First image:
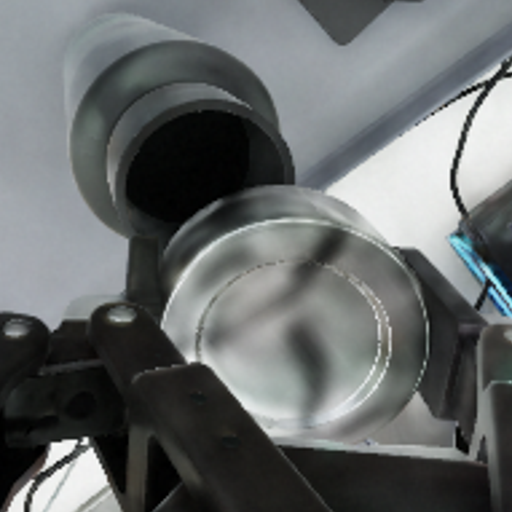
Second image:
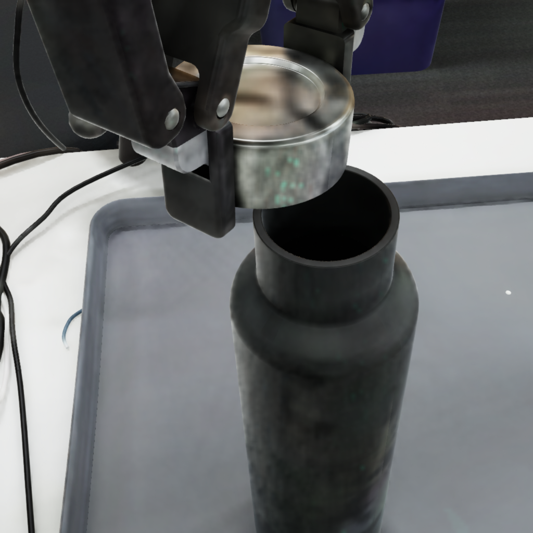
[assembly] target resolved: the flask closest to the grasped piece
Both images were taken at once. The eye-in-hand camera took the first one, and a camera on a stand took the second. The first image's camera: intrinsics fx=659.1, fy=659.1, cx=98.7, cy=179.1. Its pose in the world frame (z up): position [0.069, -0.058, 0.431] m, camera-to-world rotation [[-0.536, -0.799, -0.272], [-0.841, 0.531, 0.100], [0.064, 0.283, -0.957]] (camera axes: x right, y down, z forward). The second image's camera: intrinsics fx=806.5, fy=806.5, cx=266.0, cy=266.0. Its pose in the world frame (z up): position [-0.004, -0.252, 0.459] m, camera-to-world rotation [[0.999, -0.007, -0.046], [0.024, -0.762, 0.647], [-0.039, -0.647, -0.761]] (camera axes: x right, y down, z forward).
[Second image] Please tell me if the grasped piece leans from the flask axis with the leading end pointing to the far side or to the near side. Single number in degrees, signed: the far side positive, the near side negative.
-6.9
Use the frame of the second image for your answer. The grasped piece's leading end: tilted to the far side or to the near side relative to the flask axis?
Near side
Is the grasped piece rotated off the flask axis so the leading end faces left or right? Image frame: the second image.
Left
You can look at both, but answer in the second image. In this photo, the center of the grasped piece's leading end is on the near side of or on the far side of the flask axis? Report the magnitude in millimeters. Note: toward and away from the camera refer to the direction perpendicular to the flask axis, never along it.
Far side, 1 mm
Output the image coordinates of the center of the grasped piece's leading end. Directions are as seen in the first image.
(272, 298)
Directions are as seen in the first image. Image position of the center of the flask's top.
(205, 190)
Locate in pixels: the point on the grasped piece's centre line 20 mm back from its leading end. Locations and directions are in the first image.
(288, 341)
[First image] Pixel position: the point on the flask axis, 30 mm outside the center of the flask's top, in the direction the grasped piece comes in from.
(235, 230)
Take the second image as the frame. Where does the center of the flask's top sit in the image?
(325, 211)
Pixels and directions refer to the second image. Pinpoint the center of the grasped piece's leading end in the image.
(255, 153)
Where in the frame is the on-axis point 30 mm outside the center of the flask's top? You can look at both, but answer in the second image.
(327, 143)
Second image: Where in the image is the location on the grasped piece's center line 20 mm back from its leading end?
(257, 97)
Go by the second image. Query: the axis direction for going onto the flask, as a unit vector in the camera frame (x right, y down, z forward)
[0.04, 0.65, 0.76]
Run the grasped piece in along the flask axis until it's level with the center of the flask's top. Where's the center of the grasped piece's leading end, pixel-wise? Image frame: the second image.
(259, 210)
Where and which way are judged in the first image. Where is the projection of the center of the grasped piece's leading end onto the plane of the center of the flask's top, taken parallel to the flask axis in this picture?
(242, 255)
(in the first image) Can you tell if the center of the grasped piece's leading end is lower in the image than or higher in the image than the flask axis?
Lower
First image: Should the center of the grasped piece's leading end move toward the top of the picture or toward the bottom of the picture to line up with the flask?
Up
